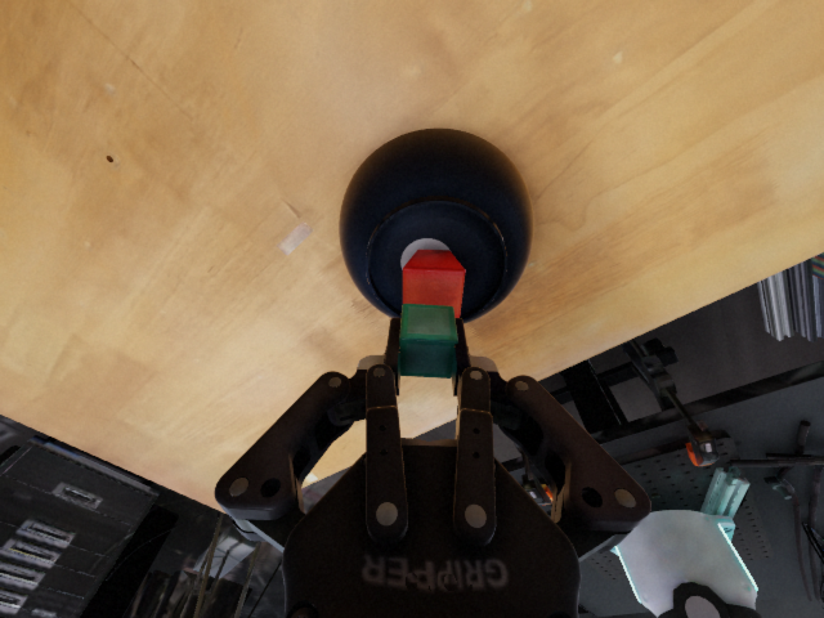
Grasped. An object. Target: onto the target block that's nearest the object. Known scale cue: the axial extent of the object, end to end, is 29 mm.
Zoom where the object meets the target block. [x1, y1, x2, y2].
[330, 210, 490, 370]
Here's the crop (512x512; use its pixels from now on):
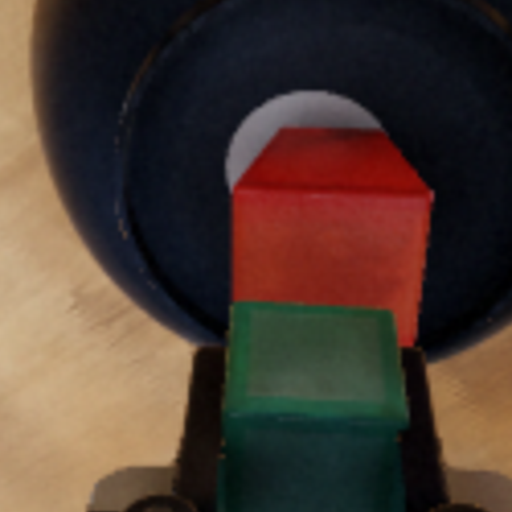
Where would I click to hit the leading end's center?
(307, 363)
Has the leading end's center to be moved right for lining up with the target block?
Yes
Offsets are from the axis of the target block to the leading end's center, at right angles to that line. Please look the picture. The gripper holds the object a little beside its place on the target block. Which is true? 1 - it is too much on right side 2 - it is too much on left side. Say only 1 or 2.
2
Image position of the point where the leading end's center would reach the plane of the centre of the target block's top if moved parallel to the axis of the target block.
(309, 261)
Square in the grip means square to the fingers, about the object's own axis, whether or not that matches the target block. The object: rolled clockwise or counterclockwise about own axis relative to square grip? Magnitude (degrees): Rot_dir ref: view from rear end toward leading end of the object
Clockwise, 3 degrees
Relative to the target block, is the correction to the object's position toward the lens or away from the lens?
Away from the lens
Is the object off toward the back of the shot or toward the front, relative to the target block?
Toward the front
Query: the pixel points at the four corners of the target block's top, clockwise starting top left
(231, 187), (433, 194), (414, 350), (232, 343)
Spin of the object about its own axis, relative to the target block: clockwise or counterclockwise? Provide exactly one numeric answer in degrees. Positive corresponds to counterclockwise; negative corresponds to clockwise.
-2
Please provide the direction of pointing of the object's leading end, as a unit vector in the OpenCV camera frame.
[0.02, -0.59, 0.81]
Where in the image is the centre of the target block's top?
(327, 272)
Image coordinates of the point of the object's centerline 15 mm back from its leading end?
(308, 419)
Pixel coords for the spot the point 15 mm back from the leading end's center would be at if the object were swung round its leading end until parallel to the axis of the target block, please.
(306, 418)
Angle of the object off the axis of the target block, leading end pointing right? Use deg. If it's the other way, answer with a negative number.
-1
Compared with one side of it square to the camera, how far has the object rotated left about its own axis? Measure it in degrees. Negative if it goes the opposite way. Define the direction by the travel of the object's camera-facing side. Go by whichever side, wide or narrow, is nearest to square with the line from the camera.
-5
